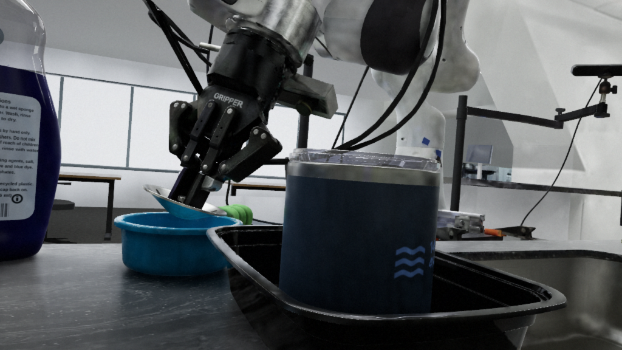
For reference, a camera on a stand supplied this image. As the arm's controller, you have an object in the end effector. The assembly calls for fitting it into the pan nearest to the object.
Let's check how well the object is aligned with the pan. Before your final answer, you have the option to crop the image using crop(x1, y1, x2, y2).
crop(60, 90, 320, 350)
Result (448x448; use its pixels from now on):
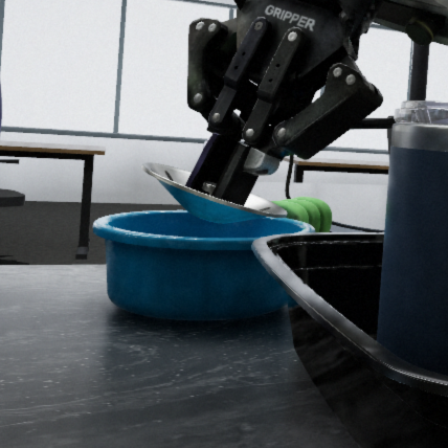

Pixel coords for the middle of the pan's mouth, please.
[209, 223]

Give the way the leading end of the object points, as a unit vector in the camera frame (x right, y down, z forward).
[-0.35, 0.93, -0.04]

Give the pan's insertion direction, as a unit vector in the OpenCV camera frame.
[-0.07, 1.00, 0.01]

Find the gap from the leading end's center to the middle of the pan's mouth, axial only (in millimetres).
2.8

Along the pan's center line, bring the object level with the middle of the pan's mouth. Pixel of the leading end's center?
[205, 223]

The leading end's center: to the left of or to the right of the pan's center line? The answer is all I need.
left

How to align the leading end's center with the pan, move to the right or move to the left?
right

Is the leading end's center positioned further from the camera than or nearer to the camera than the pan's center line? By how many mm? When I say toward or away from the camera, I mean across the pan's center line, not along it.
Hard to tell from this view: somewhere between 14.0 mm nearer and 5.0 mm further. I'd look again from closer, or from another side.
